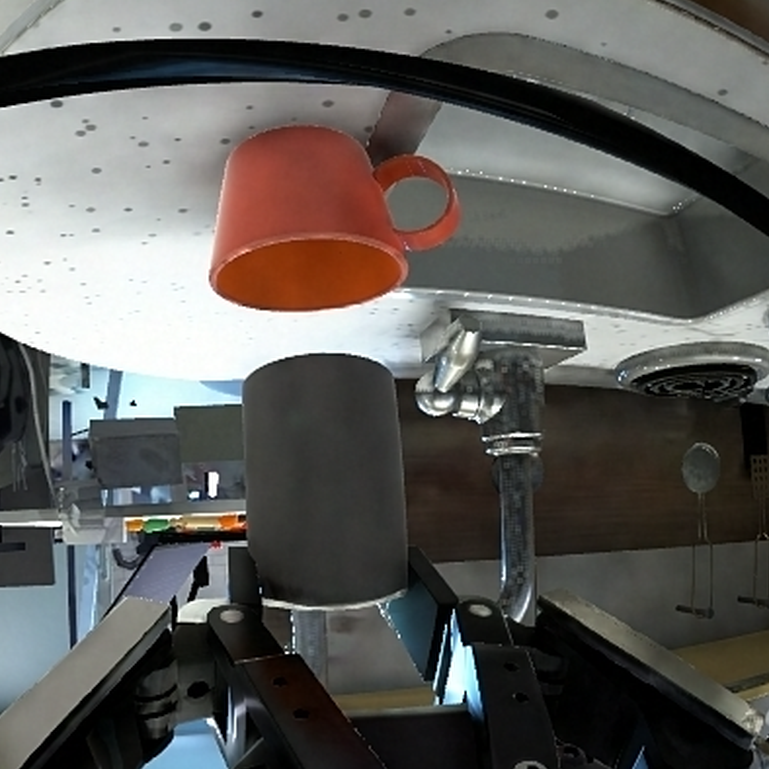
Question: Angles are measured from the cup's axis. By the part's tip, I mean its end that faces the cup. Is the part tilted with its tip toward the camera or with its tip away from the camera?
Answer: It's tilted 10° with its tip away from the camera.

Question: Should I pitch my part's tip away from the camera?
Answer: No.

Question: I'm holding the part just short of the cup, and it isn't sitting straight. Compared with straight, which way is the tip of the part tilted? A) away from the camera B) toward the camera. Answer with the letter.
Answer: A
